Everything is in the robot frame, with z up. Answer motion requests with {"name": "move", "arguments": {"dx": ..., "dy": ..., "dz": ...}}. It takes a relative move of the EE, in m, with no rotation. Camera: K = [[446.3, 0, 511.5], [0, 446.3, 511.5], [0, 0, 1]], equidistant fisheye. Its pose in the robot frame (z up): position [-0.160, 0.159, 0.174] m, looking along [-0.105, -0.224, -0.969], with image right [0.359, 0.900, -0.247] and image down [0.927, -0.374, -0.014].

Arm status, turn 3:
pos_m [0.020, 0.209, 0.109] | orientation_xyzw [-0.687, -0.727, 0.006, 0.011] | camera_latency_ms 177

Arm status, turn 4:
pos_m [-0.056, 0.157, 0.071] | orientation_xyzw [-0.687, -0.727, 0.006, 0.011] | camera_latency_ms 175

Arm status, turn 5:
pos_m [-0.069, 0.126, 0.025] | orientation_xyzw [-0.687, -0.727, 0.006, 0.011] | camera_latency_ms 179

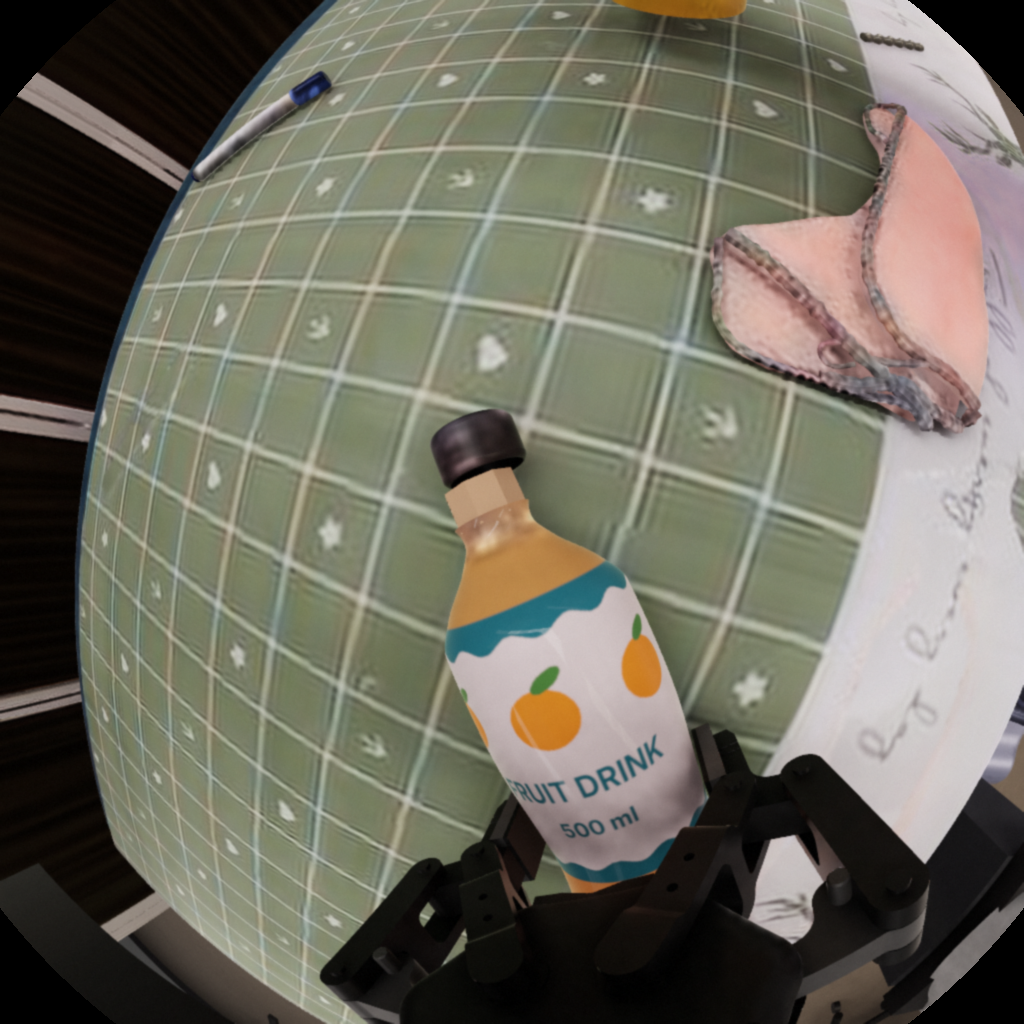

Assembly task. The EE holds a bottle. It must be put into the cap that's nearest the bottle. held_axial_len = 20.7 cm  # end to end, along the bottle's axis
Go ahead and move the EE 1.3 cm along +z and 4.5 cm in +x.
{"name": "move", "arguments": {"dx": 0.045, "dy": 0.000, "dz": 0.013}}
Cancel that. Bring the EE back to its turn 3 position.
{"name": "move", "arguments": {"dx": 0.089, "dy": 0.083, "dz": 0.084}}
